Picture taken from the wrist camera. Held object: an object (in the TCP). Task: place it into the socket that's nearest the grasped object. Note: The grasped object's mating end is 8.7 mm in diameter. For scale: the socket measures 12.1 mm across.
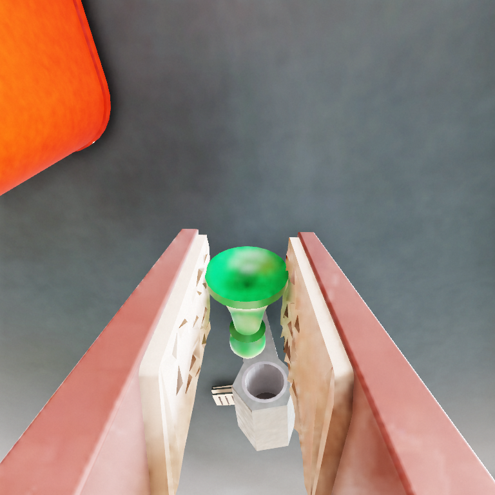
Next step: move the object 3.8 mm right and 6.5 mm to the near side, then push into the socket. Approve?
No. That move goes the wrong way. Tilt the object's tail end 4 deg left and 4 deg to the far side, pivoting on its leading end. Move the object 3.8 mm right and 6.5 mm to the far side. Then slide it straight in.
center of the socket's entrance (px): (264, 380)
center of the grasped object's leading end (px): (247, 350)
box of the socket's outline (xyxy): [244, 364, 284, 399]
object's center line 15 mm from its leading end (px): (247, 309)
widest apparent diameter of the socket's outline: 39 px
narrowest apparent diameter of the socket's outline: 35 px
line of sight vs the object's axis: 35 deg
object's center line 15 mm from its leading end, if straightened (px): (242, 306)
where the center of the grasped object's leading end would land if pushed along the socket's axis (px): (253, 402)
